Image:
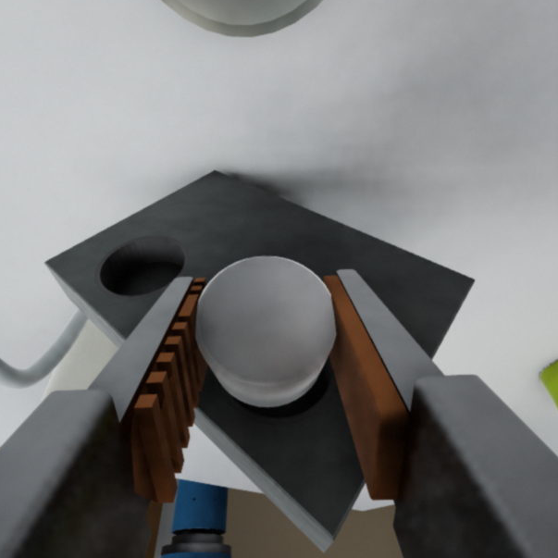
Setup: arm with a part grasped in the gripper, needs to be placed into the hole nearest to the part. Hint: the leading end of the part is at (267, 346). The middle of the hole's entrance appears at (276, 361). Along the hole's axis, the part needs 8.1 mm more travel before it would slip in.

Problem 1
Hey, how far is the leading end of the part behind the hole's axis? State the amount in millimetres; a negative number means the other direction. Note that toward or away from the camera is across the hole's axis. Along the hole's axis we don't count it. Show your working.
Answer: Leading end at (267, 346), hole at (276, 361)
Gap along the axis ≈ 8.1 mm
Pushed straight in, it lands at (268, 364)
Its miss has a component of 2.1 px toward the viewer
Scale that way ≈ 3.69 px/mm
Offset = 2.1 / 3.69 = 0.6 mm
So: -0.6
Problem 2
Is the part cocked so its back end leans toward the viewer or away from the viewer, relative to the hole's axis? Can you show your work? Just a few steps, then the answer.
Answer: If it were straight, the part would be seen about 32° from end-on
It's seen about 18° from end-on
Its back end leans 32 - 18 = 14° toward the viewer, so its leading end points away from the viewer
So: Toward
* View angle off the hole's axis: 30 degrees
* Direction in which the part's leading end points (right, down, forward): [0.03, 0.52, 0.86]
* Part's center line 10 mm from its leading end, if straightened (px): (265, 319)
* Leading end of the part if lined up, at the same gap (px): (276, 343)
